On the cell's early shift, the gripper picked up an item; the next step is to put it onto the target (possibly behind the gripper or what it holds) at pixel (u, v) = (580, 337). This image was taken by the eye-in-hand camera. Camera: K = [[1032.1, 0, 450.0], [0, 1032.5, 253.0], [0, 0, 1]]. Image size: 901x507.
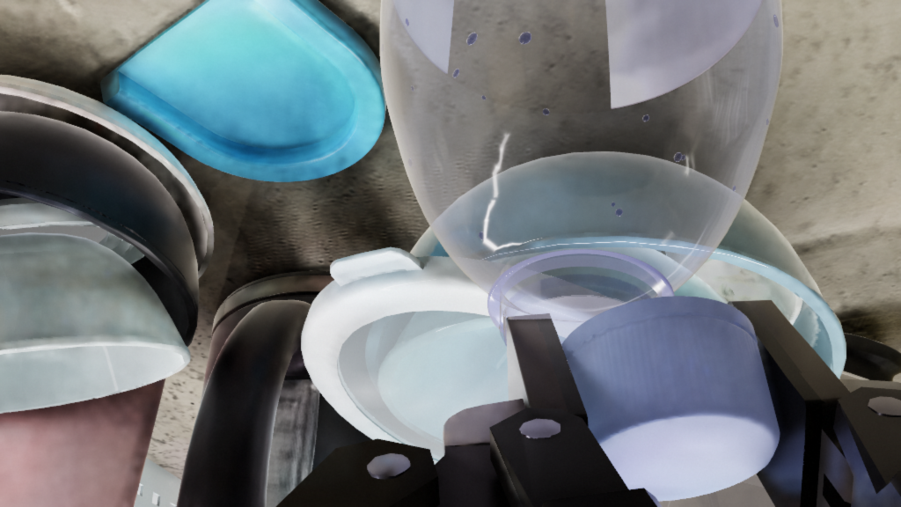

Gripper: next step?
Tilt the item's rear end 7° to the left, pivoting on its leading end. Move the item 11.4 mm to the left and 5.1 mm away from the viewer. Then push it straight on.
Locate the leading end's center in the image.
(654, 350)
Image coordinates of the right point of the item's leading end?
(754, 337)
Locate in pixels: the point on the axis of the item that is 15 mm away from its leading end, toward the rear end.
(672, 439)
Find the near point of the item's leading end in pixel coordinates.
(655, 296)
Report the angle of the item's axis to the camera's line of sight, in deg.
60°
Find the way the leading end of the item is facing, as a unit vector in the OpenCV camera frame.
[-0.06, -0.80, 0.60]
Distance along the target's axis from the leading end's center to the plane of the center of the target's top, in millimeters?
5.7 mm
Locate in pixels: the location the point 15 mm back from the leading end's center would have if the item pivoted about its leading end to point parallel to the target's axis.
(660, 440)
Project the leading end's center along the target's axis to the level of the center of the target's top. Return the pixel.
(652, 318)
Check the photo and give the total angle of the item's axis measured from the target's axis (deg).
7°
